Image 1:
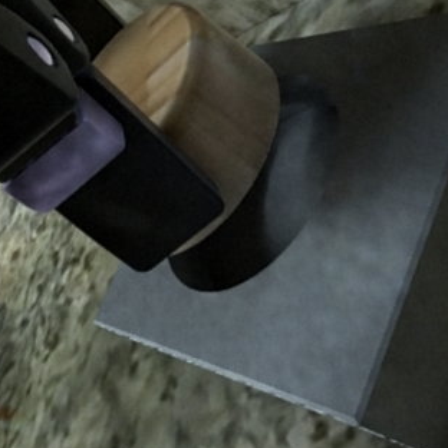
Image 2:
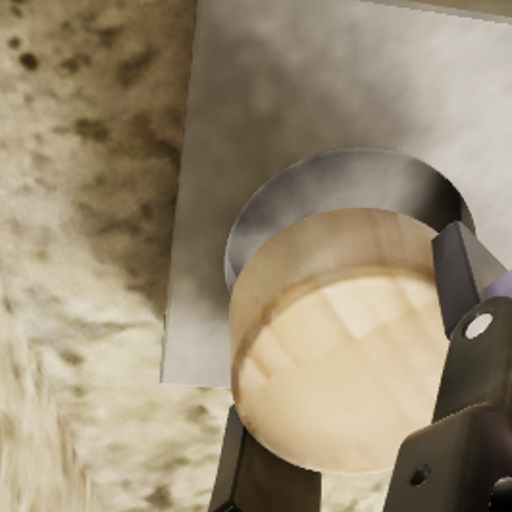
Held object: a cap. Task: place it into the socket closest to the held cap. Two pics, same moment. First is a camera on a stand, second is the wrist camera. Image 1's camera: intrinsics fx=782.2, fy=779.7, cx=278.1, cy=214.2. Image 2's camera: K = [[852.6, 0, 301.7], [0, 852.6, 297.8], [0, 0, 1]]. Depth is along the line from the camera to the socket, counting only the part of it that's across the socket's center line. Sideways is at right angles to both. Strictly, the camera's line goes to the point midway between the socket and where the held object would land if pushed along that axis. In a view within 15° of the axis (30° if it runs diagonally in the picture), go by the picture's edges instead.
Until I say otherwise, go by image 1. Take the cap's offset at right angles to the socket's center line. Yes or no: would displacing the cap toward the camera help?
Yes
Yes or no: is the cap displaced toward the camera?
No
